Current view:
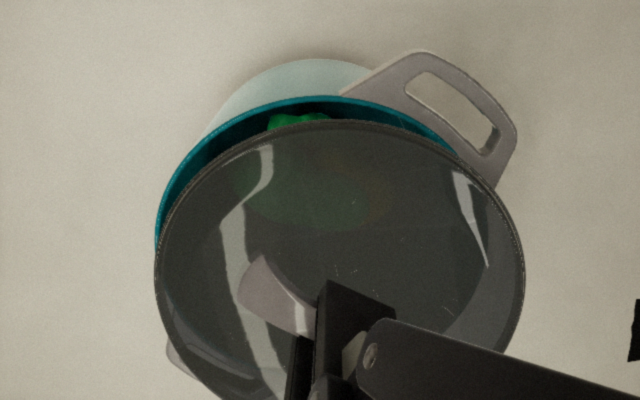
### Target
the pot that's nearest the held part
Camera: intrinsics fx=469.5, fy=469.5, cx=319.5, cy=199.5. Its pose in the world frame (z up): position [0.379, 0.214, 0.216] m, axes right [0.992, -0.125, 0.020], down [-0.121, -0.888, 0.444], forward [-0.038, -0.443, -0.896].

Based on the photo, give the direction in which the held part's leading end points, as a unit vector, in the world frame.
[0.05, -0.06, -1.00]

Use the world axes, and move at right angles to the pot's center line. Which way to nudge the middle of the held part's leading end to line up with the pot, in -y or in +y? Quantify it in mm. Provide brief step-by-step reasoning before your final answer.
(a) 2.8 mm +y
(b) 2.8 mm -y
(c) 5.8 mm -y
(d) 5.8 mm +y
Move right ≈ -4.0 mm, along [1.00, -0.06, 0.00]
Move away from the camera ≈ -2.6 mm, along [-0.06, -1.00, 0.00]
y: -4.0 × -0.06 + -2.6 × -1.0 = 2.8 mm
Answer: a

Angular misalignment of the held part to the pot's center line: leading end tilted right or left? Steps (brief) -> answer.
Leading end at (336, 296)
10 mm back along its center line: (336, 316)
If it were straight, that would be at (338, 317)
The difference has a component of 1.9 px left
At about 3.42 px/mm, that's 1.9 / 3.42 = 0.6 mm
Its back end leans asin(0.6 / 10) = 3° that way, so its leading end points right
Answer: Right

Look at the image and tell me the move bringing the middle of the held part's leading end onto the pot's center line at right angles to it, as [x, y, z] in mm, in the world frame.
[-3.8, 2.8, 0.0]

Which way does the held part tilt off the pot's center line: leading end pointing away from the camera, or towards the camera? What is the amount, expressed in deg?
Away, 3°

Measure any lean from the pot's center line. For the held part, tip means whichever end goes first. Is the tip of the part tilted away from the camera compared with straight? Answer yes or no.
yes

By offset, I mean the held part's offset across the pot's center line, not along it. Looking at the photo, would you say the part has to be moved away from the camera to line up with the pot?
No

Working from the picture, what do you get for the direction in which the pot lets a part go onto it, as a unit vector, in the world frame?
[0.00, 0.00, -1.00]
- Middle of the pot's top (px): (322, 261)
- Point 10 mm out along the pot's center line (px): (323, 278)
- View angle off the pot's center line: 34°

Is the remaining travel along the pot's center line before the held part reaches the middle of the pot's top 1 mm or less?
No
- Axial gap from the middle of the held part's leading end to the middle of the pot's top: 16.2 mm
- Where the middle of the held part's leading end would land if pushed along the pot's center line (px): (334, 266)
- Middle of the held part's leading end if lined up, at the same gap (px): (323, 290)
